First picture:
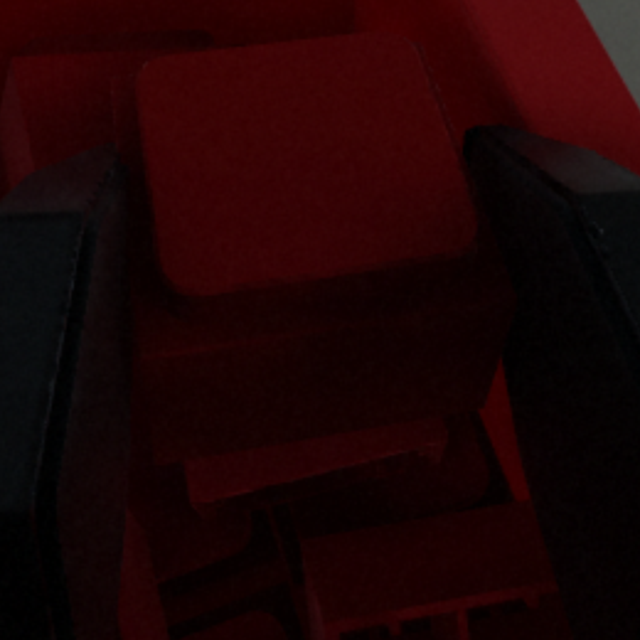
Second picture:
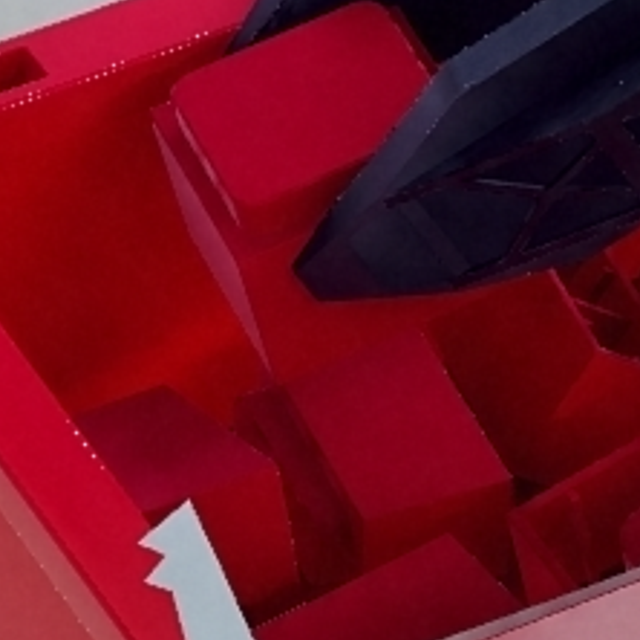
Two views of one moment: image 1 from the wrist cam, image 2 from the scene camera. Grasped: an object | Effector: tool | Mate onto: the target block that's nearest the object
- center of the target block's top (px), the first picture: [302, 392]
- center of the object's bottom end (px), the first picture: [294, 295]
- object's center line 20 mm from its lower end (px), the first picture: [298, 170]
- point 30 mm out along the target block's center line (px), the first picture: [289, 315]
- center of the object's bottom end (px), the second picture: [356, 254]
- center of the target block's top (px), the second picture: [384, 412]
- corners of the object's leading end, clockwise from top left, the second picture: [187, 232], [433, 126], [530, 277], [277, 387]
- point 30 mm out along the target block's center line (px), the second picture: [390, 218]
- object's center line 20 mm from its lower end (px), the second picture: [315, 122]
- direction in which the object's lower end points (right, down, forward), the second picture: [0.24, 0.74, 0.63]
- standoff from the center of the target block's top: 24.9 mm
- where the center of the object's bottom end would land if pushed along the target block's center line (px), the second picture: [353, 414]
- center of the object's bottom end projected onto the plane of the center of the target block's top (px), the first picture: [304, 361]
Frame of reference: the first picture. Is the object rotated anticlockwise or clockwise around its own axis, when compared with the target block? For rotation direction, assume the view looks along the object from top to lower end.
clockwise
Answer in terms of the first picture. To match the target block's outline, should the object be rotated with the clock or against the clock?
against
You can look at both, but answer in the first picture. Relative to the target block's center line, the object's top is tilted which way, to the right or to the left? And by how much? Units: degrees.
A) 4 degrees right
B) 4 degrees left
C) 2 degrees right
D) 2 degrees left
A
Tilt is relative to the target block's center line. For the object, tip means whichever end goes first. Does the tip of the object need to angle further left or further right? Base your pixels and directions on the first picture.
Further right
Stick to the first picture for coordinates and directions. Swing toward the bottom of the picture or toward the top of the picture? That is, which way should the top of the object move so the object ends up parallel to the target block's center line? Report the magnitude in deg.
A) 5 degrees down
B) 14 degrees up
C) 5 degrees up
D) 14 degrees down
D
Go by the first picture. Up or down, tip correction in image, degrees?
Up 14°
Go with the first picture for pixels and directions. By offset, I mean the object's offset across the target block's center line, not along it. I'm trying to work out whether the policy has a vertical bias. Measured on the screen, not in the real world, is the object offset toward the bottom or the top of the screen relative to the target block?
Top
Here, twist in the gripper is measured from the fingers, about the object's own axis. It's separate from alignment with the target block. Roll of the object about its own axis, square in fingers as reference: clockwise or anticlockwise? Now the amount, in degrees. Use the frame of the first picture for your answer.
anticlockwise, 7 degrees
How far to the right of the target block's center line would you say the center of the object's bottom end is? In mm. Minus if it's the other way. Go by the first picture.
0.1
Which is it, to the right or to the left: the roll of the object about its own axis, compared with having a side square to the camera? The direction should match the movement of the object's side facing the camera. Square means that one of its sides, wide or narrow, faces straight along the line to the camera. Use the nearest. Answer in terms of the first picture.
right
